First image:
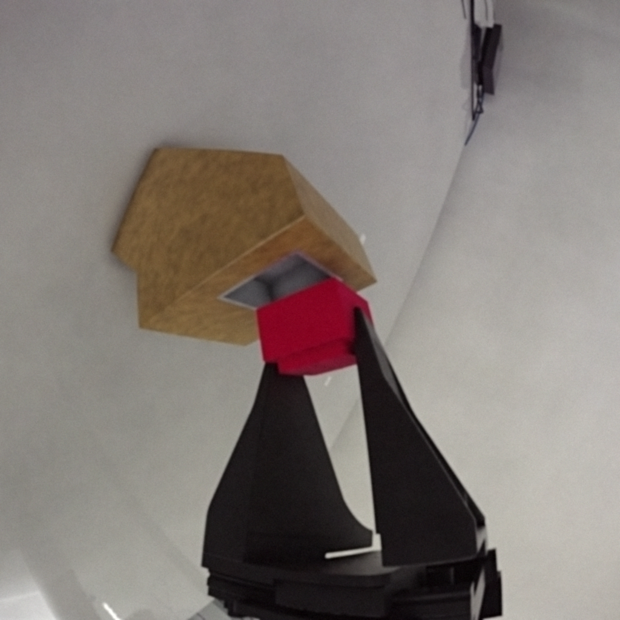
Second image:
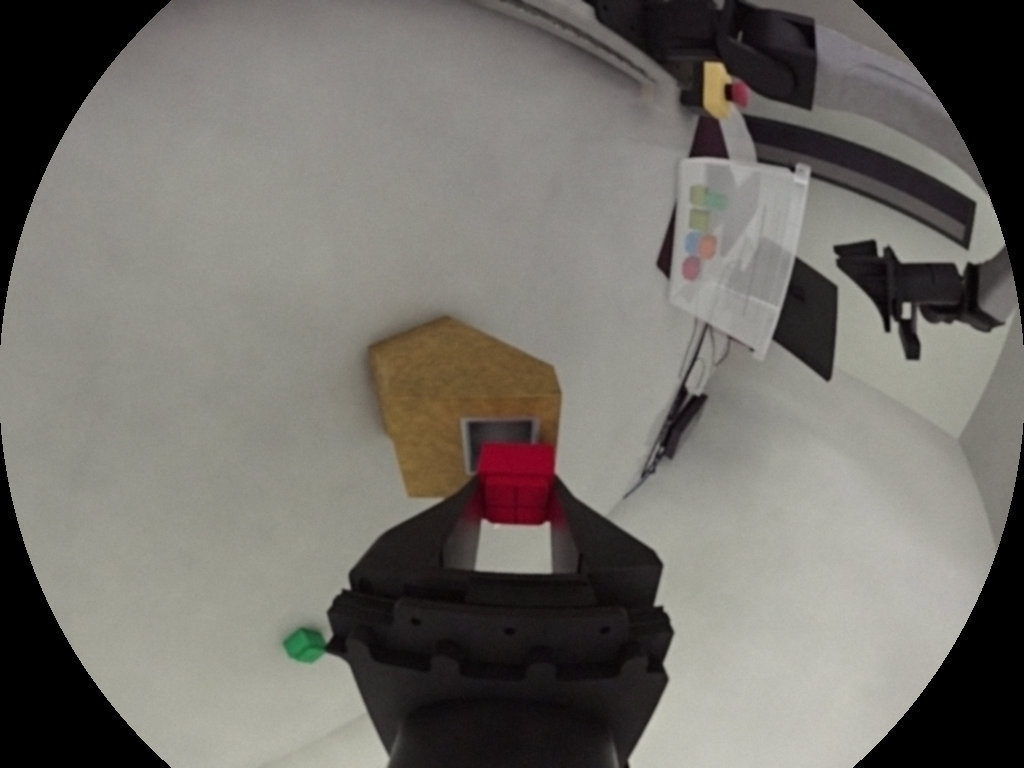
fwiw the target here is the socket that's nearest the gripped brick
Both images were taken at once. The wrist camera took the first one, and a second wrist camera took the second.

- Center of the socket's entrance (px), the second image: (500, 447)
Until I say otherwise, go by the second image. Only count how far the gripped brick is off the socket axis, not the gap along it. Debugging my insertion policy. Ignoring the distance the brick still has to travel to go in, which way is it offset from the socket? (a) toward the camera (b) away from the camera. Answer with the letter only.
b
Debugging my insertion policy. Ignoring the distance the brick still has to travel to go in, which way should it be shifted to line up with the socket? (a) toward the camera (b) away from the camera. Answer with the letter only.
a
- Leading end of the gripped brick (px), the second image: (518, 469)
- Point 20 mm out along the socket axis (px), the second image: (501, 476)
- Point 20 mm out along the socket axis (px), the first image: (296, 336)
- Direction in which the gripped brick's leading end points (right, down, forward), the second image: [0.06, -0.48, 0.88]
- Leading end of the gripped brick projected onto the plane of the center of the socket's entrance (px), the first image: (308, 282)
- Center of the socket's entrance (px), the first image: (283, 288)
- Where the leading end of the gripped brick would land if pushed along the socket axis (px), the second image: (517, 456)
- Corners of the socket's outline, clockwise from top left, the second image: (464, 421), (535, 420), (533, 470), (469, 472)
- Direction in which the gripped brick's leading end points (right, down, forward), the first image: [-0.18, -0.92, 0.34]
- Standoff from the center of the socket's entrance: 10 mm
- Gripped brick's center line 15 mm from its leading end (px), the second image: (516, 492)
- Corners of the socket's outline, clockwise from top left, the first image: (222, 297), (295, 253), (337, 280), (274, 313)
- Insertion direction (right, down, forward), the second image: [-0.04, -0.50, 0.86]
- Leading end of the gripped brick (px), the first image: (315, 304)
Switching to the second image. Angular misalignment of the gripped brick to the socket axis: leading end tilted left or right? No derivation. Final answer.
Right
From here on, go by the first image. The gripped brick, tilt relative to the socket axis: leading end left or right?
Right
